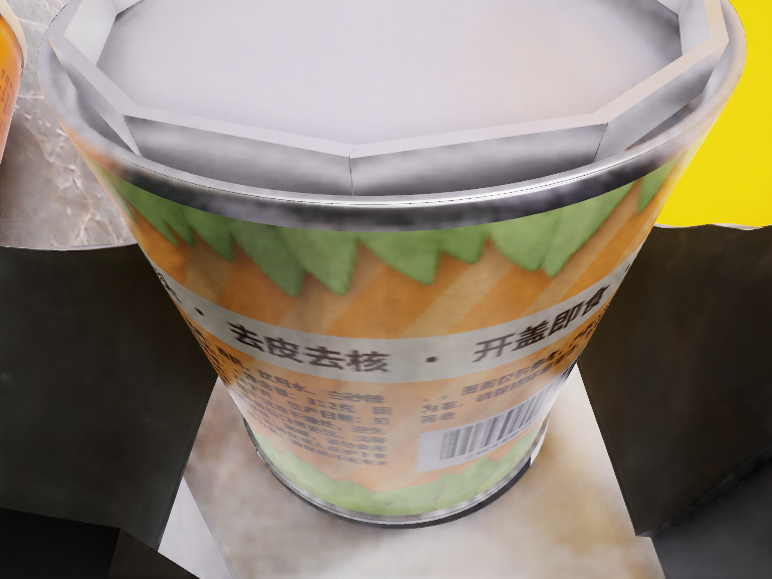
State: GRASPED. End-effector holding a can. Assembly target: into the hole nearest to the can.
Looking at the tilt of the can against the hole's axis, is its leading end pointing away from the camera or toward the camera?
away
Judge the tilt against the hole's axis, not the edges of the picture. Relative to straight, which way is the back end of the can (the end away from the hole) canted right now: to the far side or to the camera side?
Camera side
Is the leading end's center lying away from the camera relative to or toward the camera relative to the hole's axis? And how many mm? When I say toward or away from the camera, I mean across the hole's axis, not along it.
toward, 0.5 mm
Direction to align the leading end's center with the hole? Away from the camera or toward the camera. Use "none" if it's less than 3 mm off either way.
none
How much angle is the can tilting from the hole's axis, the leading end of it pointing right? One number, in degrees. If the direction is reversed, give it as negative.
0.8
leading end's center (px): [394, 358]
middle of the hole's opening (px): [396, 372]
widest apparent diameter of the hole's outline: 305 px
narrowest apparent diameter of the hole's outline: 252 px
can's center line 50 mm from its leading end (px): [391, 206]
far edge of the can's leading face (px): [395, 248]
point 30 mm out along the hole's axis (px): [397, 289]
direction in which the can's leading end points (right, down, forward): [0.03, 0.63, 0.78]
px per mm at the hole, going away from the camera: 3.1
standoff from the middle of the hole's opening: 6.7 mm
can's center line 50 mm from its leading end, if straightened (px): [395, 182]
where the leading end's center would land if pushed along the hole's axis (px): [394, 374]
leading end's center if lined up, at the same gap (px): [396, 356]
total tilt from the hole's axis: 8.1°
